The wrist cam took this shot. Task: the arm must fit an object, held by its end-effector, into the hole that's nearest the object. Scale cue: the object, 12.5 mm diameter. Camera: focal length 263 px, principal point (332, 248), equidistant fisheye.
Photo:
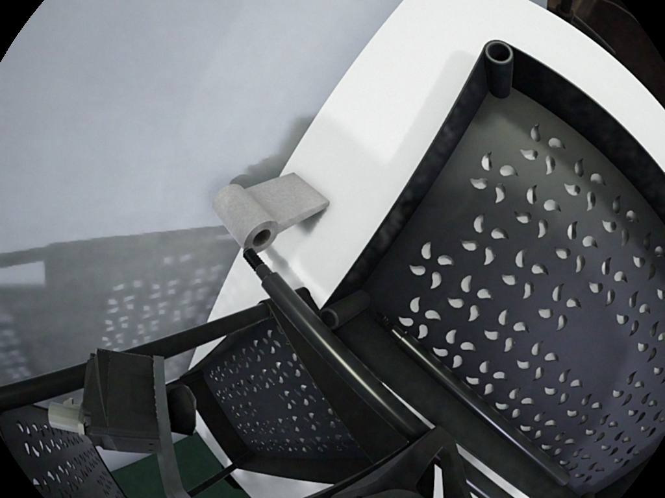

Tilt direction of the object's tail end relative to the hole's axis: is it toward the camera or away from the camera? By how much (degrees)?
0°
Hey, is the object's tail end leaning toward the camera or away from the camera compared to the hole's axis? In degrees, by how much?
0°
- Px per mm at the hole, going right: 1.5
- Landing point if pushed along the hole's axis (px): (240, 243)
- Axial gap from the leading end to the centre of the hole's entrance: 0.0064 m
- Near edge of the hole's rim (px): (258, 233)
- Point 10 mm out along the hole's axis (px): (270, 247)
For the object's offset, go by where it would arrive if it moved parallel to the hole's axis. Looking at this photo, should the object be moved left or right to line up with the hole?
It should be moved right.
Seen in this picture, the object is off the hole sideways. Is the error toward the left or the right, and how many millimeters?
Toward the left, 12.7 mm
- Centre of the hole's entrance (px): (261, 238)
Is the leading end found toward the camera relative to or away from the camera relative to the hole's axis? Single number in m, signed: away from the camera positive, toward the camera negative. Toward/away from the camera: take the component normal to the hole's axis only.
-0.0108
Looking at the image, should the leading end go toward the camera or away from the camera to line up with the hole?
Away
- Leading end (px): (246, 250)
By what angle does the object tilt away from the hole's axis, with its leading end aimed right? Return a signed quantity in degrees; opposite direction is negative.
+1
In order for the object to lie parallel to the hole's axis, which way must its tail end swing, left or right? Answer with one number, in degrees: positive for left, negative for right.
-1
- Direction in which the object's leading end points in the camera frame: [-0.67, -0.65, 0.36]
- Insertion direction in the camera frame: [-0.68, -0.64, 0.36]
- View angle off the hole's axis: 56°
